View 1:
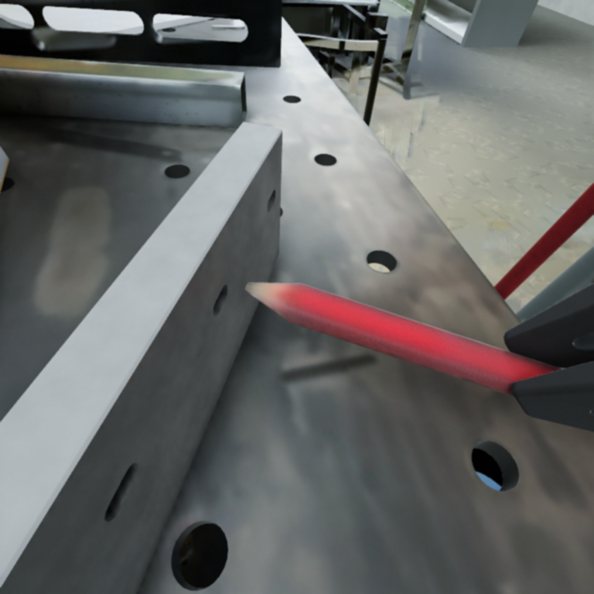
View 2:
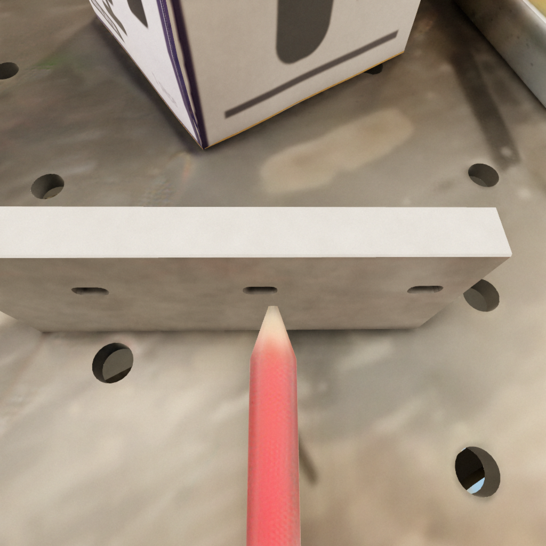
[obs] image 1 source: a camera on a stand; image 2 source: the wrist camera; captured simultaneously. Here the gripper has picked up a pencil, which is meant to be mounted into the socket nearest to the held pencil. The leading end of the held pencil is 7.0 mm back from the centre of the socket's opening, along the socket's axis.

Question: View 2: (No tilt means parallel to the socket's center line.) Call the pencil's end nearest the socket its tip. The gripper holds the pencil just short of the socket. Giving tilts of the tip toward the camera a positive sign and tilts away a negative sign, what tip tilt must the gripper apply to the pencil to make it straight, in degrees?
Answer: -7°
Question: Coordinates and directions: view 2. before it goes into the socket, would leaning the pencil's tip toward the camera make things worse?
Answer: yes
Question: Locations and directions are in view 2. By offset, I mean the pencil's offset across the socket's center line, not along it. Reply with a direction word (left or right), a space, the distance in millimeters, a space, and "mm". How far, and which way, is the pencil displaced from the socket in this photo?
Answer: right 3.8 mm
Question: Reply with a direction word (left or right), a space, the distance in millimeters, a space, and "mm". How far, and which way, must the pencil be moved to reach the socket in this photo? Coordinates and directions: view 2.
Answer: left 3.8 mm
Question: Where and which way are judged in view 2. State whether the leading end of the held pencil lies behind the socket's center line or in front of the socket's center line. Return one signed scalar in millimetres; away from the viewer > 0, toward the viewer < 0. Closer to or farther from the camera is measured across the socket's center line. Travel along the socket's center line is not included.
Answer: -4.7
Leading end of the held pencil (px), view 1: [246, 286]
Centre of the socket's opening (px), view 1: [220, 300]
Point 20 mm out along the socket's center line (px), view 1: [285, 316]
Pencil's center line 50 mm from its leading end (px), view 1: [409, 339]
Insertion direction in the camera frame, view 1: [-0.97, -0.23, 0.11]
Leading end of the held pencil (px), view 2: [273, 306]
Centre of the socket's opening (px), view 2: [260, 290]
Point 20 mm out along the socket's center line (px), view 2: [260, 355]
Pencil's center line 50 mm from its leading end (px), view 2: [273, 508]
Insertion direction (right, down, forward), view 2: [-0.02, -0.90, 0.44]
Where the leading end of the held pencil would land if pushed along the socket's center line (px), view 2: [272, 284]
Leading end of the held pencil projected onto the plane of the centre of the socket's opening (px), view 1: [223, 280]
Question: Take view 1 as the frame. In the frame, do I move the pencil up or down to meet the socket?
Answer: down
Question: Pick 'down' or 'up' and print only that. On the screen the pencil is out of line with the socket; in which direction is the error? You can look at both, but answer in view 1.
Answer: up
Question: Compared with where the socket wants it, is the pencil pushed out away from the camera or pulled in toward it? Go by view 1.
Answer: Pulled in
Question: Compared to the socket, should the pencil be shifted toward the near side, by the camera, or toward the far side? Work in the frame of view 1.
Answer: Toward the far side, 1.7 mm.
